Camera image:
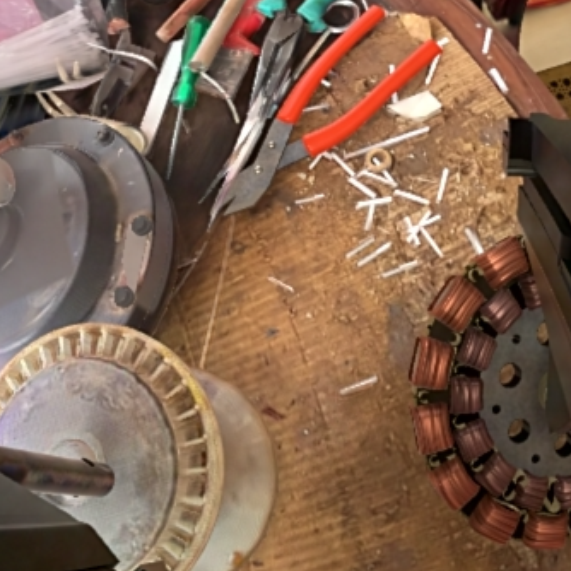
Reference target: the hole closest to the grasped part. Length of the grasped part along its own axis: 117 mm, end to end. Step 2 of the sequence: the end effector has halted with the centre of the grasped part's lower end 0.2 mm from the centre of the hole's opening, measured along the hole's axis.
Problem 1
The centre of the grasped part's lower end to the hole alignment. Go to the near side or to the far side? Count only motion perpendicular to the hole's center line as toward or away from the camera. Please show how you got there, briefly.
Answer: Leading end at x=100, y=480, hole at x=70, y=471
Gap along the axis ≈ 0.2 mm
Pushed straight in, it lands at x=100, y=480
Its miss has a component of 31.1 px to the near side
Scale that way ≈ 2.06 px/mm
Offset = 31.1 / 2.06 = 15.1 mm
Answer: Far side
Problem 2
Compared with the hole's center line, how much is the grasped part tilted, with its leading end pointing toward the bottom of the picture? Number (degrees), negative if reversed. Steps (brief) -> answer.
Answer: Leading end at x=100, y=480
50 mm back along its center line: x=16, y=469
If it were straight, that would be at x=17, y=471
The difference has a component of 1.4 px toward the top of the picture
At about 3.02 px/mm, that's 1.4 / 3.02 = 0.5 mm
Its tail end leans asin(0.5 / 50) = 1° that way, so its leading end points toward the bottom of the picture
Answer: 1
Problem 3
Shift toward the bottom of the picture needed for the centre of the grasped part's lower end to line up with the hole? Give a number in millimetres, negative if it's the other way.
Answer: -2.1
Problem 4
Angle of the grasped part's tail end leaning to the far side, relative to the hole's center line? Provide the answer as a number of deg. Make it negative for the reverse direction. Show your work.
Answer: Leading end at x=100, y=480
50 mm back along its center line: x=16, y=469
If it were straight, that would be at x=17, y=471
The difference has a component of 1.3 px to the far side
At about 2.32 px/mm, that's 1.3 / 2.32 = 0.6 mm
Its tail end leans asin(0.6 / 50) = 1° that way, so its leading end points to the near side
Answer: 1
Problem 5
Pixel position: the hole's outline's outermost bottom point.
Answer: x=66, y=504
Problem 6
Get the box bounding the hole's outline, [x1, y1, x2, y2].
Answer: [43, 438, 98, 504]
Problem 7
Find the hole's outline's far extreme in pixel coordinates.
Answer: x=44, y=468
